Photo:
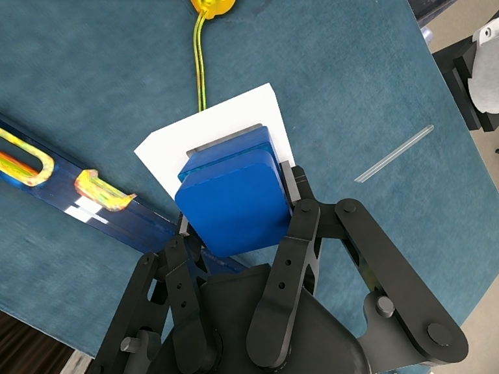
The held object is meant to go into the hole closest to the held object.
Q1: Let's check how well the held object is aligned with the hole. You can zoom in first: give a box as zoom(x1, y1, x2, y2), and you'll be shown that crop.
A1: zoom(140, 100, 330, 290)
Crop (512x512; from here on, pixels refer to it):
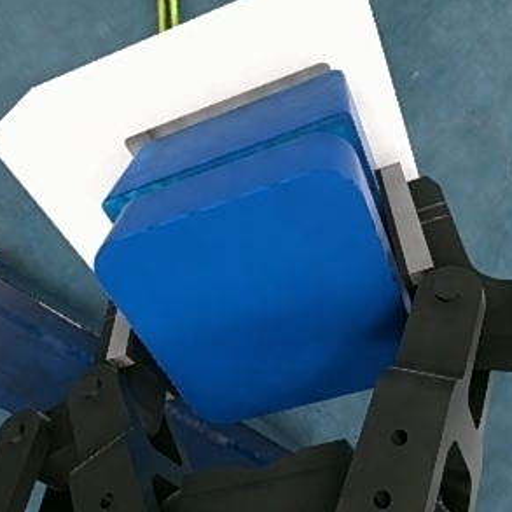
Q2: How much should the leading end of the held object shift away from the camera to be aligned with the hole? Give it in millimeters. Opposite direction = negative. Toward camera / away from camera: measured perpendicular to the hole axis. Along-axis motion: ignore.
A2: -0.8
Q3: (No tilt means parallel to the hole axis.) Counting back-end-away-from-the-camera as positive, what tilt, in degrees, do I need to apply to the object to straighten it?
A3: 5 degrees
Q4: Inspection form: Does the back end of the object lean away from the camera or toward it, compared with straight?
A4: The back end leans 5° toward the camera.
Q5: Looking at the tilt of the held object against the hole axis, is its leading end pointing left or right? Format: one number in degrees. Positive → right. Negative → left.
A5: 3
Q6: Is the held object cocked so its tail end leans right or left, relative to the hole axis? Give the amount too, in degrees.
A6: left, 3°
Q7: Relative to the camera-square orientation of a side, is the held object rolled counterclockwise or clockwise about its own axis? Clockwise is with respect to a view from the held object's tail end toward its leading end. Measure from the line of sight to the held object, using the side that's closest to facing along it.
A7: counterclockwise
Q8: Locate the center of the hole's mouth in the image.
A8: (265, 190)
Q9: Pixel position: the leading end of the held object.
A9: (278, 200)
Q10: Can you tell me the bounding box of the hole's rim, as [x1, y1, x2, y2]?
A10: [121, 59, 389, 288]
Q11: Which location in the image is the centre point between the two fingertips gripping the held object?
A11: (273, 233)
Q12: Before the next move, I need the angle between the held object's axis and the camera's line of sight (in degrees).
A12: 28°
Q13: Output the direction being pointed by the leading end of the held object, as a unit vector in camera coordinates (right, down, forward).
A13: [0.03, -0.53, 0.85]
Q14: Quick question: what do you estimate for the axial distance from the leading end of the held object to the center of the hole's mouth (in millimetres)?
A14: 4.3 mm
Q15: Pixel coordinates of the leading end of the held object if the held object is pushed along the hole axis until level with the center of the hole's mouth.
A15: (278, 193)
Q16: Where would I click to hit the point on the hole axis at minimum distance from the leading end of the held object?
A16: (264, 198)
